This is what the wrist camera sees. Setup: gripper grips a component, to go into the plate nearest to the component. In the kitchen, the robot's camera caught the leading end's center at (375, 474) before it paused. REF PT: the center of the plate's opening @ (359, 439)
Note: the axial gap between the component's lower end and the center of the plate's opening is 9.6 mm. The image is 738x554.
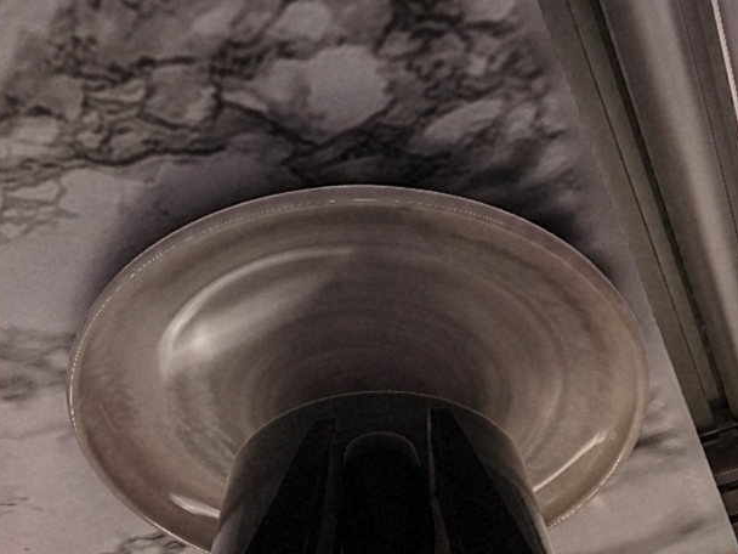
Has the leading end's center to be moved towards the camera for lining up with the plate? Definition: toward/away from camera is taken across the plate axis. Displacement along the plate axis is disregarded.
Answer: Yes
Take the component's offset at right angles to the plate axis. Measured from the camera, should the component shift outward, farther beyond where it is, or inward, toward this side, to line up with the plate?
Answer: Inward
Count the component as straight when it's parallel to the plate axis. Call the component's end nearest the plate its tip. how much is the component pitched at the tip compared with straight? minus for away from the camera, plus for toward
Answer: +4°
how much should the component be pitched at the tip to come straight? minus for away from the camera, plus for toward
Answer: -4°
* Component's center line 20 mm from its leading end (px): (379, 543)
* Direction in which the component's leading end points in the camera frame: [-0.02, -0.56, 0.83]
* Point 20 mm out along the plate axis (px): (360, 500)
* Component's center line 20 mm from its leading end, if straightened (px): (378, 541)
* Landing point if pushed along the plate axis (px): (374, 446)
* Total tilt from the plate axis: 4 degrees
